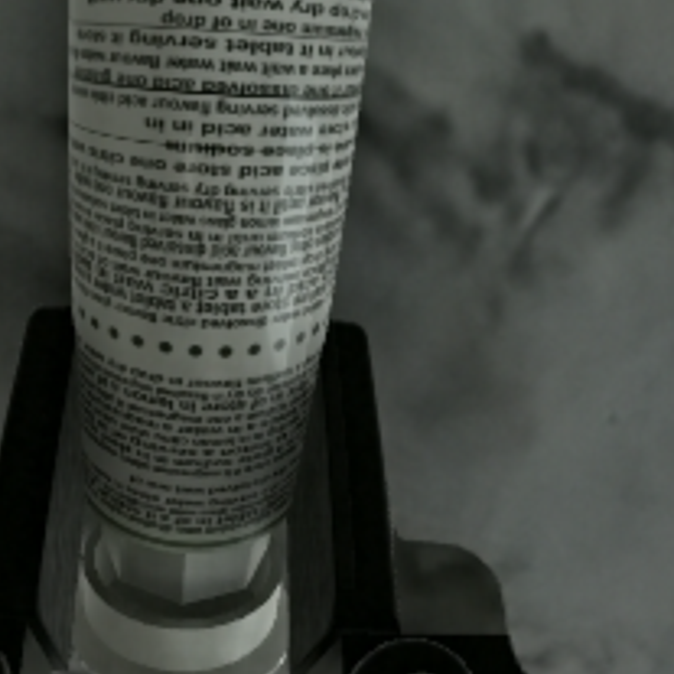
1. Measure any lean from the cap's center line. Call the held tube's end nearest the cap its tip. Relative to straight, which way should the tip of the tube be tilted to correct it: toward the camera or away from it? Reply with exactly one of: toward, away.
toward
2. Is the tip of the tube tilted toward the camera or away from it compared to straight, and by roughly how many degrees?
Away from the camera, 4.2°
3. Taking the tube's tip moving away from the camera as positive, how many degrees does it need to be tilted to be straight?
-4.2°
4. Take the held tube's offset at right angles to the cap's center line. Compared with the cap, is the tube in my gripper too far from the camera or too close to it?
It's too far from the camera.
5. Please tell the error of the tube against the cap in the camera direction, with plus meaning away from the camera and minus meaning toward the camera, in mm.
+1.6 mm
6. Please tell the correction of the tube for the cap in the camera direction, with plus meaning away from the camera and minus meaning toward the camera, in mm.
-1.6 mm
